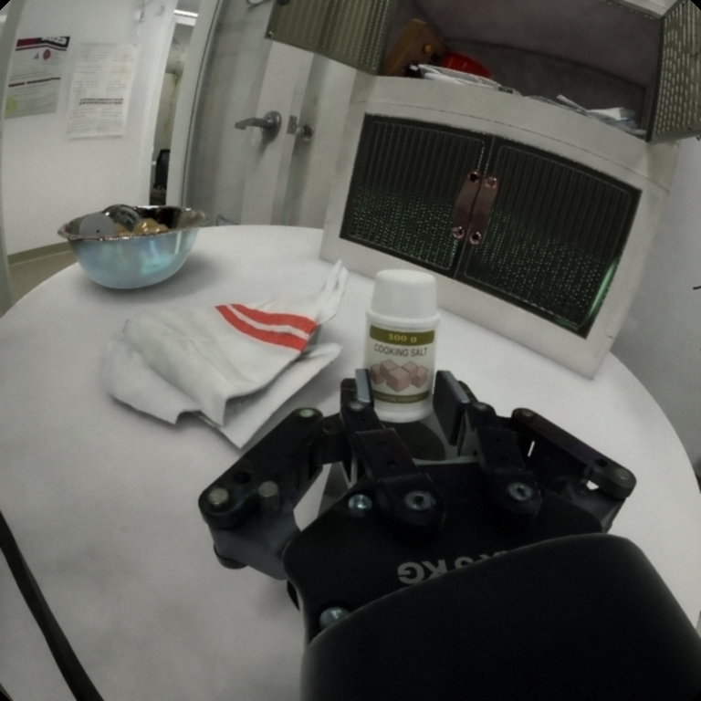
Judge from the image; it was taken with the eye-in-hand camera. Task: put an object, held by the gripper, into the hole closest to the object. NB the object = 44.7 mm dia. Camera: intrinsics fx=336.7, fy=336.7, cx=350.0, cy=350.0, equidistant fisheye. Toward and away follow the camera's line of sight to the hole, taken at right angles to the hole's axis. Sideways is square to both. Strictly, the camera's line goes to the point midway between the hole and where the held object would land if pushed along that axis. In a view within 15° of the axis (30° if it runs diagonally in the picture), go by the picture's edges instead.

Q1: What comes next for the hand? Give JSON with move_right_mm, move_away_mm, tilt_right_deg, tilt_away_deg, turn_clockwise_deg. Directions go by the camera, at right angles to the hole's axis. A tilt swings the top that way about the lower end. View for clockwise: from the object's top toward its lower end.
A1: {"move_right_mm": 14.3, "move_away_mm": -10.5, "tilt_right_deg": 12, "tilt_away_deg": -6, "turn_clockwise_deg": 0}
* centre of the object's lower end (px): (394, 401)
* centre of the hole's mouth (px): (404, 445)
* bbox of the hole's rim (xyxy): [362, 415, 445, 480]
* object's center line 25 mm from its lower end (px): (398, 359)
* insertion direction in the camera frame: [-0.19, 0.84, 0.51]
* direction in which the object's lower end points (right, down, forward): [-0.04, 0.93, 0.36]

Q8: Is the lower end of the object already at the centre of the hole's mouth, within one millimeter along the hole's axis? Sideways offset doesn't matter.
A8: no
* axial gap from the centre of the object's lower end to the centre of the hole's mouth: 18.3 mm
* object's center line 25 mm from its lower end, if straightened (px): (407, 364)
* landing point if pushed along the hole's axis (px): (386, 425)
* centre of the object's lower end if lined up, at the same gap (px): (415, 421)
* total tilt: 13°
